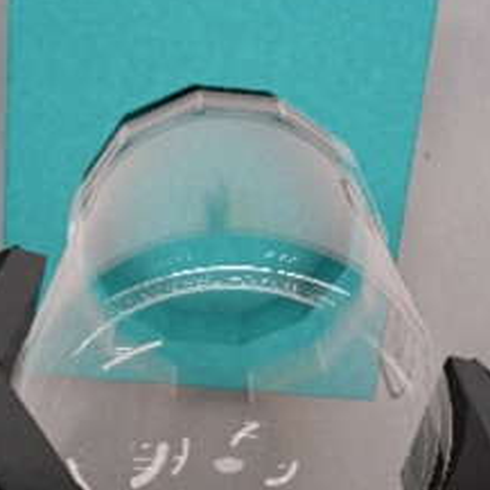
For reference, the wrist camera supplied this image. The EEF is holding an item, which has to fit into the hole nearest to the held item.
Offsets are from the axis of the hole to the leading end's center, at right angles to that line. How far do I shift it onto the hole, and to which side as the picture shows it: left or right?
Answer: 2 mm to the left
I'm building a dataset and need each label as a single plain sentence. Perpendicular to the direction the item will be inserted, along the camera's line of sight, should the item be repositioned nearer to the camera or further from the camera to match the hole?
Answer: It should be repositioned further from the camera.
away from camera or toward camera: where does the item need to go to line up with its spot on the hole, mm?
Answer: away from camera, 3 mm
